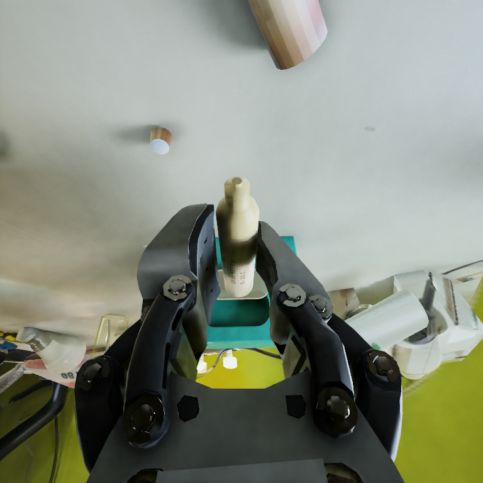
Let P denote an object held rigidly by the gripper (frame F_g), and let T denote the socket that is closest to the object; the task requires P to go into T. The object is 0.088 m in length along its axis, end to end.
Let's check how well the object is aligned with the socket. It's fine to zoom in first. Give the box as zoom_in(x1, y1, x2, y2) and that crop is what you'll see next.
zoom_in(150, 110, 370, 330)
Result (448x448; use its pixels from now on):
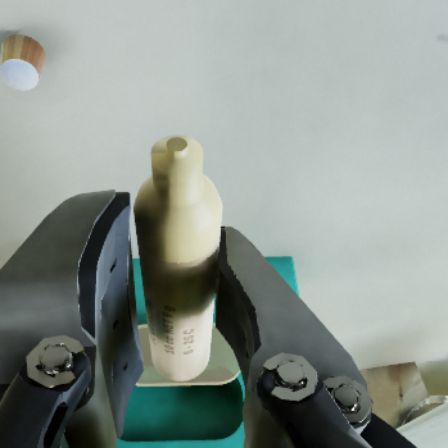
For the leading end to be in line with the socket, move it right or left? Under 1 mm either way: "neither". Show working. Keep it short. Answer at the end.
Leading end at (180, 355), socket at (174, 401)
Gap along the axis ≈ 1.0 mm
Pushed straight in, it lands at (180, 356)
Its miss has a component of 8.0 px right
Scale that way ≈ 3.21 px/mm
Offset = 8.0 / 3.21 = 2.5 mm
Answer: left
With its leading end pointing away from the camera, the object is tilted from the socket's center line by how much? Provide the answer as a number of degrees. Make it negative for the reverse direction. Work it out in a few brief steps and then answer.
If it were straight, the object would be seen about 25° from end-on
It's seen about 25° from end-on
Its back end leans 25 - 25 = 0°
Answer: 0
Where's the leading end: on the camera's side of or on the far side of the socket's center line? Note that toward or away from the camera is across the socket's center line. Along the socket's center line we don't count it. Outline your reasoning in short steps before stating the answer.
Leading end at (180, 355), socket at (174, 401)
Gap along the axis ≈ 1.0 mm
Pushed straight in, it lands at (180, 356)
Its miss has a component of 45.1 px away from the camera
Scale that way ≈ 3.03 px/mm
Offset = 45.1 / 3.03 = 14.9 mm
Answer: far side
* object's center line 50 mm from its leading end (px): (178, 265)
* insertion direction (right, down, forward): [0.00, 0.57, 0.82]
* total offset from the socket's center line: 15.1 mm
